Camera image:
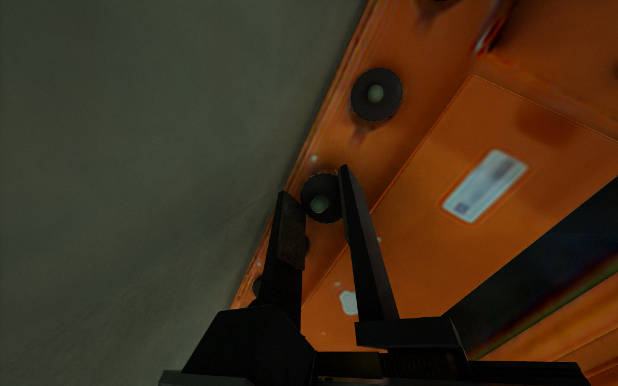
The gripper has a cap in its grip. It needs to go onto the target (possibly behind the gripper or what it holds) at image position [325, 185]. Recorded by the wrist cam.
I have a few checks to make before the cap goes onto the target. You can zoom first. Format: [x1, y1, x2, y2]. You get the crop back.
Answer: [270, 120, 380, 230]
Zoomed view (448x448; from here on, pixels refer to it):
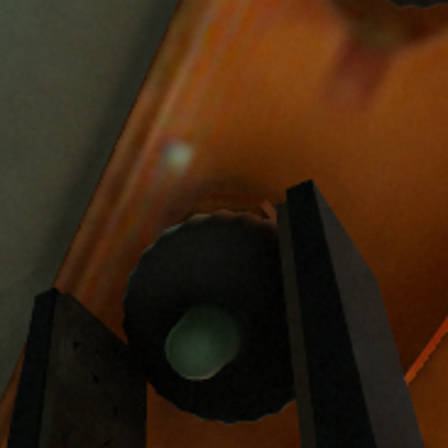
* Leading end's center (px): (233,311)
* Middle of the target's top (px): (226,267)
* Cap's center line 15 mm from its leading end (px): (207,336)
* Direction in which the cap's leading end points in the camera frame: [0.35, -0.25, 0.90]
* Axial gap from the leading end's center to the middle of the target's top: 33.2 mm
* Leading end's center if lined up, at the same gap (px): (183,319)
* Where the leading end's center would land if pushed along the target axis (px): (268,259)
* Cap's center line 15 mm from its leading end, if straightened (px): (211,342)
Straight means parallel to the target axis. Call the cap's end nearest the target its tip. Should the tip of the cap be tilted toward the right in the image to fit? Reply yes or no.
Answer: no
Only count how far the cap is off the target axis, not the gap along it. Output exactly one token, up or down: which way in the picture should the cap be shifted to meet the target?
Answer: down
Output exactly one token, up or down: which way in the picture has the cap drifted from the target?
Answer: up
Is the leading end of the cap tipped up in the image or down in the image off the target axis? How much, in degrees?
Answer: 3.2 degrees down
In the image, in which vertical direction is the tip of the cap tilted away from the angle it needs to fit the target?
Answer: Down
